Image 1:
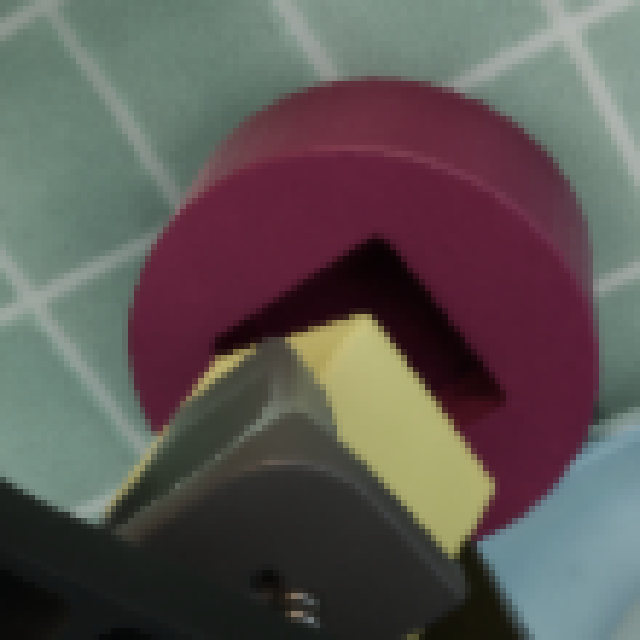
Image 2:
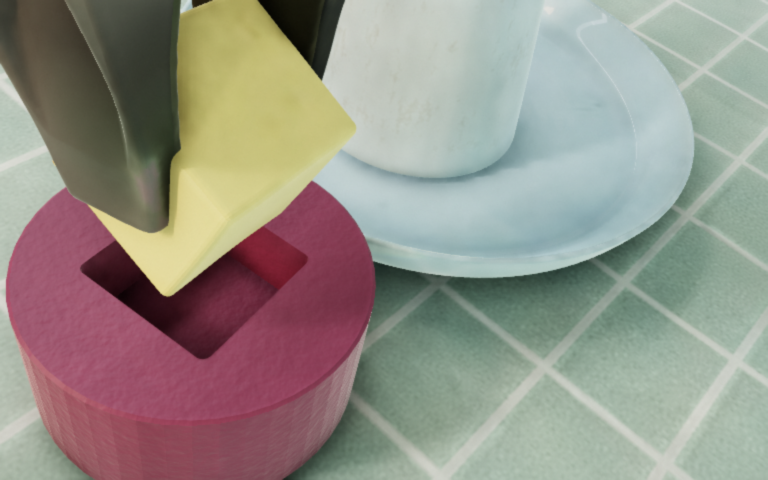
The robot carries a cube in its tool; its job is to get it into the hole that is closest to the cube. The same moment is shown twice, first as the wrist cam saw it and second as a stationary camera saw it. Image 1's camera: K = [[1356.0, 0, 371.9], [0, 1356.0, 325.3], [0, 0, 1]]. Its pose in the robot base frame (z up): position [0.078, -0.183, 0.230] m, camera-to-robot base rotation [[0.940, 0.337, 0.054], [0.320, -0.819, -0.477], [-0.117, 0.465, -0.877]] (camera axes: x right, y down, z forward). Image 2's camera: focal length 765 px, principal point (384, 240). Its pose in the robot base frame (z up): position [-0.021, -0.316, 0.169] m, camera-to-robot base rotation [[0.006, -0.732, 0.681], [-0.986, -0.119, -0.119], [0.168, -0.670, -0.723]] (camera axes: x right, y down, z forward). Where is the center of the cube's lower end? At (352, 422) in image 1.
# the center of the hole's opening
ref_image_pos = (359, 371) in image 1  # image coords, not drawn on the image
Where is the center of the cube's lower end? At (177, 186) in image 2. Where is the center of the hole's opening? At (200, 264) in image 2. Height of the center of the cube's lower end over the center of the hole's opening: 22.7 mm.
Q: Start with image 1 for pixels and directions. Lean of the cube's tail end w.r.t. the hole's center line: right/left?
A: Left
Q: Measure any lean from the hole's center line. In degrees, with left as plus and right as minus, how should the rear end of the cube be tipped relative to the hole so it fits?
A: -16.1°
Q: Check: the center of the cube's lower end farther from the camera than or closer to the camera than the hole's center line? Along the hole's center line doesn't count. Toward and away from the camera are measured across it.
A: Closer
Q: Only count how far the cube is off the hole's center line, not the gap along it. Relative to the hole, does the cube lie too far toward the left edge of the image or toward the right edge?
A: It lies too far toward the right edge.
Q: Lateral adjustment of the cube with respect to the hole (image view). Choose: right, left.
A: Left
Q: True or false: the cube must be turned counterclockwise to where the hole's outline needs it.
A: True
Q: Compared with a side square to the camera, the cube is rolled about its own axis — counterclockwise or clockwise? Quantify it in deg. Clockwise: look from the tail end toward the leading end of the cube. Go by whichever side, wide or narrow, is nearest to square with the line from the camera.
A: Clockwise, 29.0 deg
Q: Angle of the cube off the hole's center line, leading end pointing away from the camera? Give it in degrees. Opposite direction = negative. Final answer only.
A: -19.4
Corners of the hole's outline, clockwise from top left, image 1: (206, 343), (380, 230), (513, 399), (340, 497)
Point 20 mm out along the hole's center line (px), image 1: (342, 436)
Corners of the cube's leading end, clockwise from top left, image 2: (47, 156), (187, 87), (289, 212), (165, 299)
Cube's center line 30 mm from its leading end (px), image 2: (227, 108)
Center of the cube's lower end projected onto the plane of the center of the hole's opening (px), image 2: (180, 260)
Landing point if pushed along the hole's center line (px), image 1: (370, 350)
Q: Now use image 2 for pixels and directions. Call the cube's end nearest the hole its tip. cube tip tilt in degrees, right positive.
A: -17.3
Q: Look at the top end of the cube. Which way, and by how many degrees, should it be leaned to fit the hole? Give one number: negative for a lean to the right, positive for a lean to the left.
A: +17.3°
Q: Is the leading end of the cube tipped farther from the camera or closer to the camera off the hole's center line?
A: Farther
